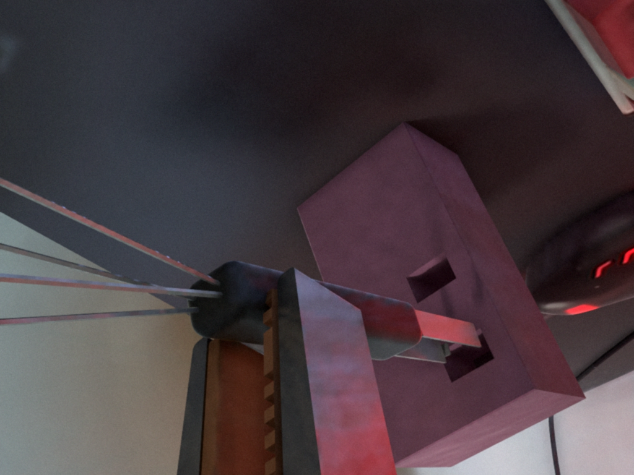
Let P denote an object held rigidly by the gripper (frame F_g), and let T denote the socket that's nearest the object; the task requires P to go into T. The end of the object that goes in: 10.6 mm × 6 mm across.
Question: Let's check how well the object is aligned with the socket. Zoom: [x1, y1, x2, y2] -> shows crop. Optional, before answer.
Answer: [350, 220, 540, 410]
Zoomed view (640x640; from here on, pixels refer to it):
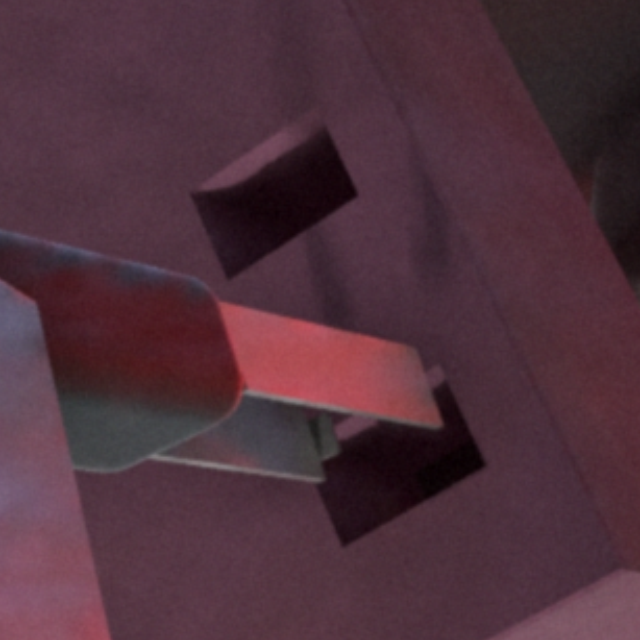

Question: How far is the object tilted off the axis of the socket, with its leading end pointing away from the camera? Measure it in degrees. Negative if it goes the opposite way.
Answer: 1

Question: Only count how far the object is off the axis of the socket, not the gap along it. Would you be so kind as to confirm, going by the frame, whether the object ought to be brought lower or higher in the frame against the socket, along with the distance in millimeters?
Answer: Lower, 3 mm

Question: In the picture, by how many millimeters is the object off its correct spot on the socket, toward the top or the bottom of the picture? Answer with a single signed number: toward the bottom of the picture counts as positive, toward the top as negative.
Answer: -3 mm

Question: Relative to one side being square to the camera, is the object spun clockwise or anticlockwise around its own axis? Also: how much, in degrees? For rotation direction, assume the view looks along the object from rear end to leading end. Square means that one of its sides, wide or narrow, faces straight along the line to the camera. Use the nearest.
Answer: anticlockwise, 32 deg

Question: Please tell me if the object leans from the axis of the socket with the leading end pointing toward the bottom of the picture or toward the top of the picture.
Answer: up

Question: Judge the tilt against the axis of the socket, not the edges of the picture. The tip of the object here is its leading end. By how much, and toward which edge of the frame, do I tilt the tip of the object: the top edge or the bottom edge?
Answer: 2° toward the bottom edge

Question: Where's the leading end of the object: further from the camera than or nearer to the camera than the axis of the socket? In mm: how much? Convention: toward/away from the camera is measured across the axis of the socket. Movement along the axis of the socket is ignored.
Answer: 0 mm

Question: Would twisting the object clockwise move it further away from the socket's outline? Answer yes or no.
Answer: Yes

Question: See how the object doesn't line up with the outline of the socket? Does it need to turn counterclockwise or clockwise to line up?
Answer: counterclockwise
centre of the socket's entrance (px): (390, 456)
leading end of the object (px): (370, 416)
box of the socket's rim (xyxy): [299, 363, 487, 548]
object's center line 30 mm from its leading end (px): (136, 373)
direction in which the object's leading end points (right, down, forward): [0.63, 0.20, 0.75]
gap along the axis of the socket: 4 mm
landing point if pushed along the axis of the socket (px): (399, 423)
